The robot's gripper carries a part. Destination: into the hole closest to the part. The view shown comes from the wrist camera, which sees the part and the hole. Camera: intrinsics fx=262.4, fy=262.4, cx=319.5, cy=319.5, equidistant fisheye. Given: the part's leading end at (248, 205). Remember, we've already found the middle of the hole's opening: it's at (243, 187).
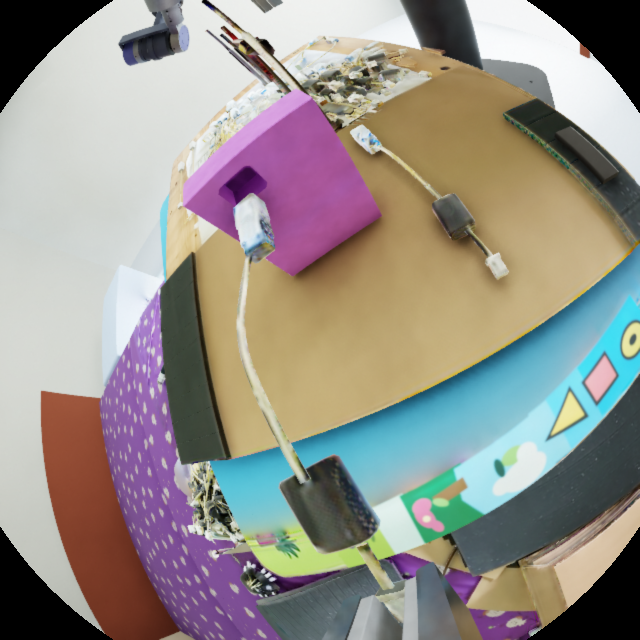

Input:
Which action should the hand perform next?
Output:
Move the part 5.7 mm toward the camera. Then guide it straight in.
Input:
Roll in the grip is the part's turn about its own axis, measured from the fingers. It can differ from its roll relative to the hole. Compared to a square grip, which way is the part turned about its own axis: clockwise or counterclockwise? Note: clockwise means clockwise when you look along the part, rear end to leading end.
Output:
counterclockwise
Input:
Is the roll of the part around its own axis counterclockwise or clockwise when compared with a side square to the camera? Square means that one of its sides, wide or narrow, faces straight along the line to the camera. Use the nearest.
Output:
counterclockwise
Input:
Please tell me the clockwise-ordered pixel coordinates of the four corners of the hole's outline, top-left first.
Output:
(215, 192), (247, 163), (269, 184), (239, 210)
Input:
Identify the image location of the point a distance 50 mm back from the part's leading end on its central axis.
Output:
(277, 298)
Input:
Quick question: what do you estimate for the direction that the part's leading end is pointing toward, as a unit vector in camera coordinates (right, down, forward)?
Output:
[-0.34, -0.82, 0.45]
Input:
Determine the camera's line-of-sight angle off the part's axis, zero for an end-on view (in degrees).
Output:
34 degrees
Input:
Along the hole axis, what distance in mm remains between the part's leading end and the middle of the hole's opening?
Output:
5.8 mm
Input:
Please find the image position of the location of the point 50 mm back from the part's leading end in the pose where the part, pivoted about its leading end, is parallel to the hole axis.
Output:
(280, 299)
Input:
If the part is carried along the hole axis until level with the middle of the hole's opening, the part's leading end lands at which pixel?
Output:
(246, 198)
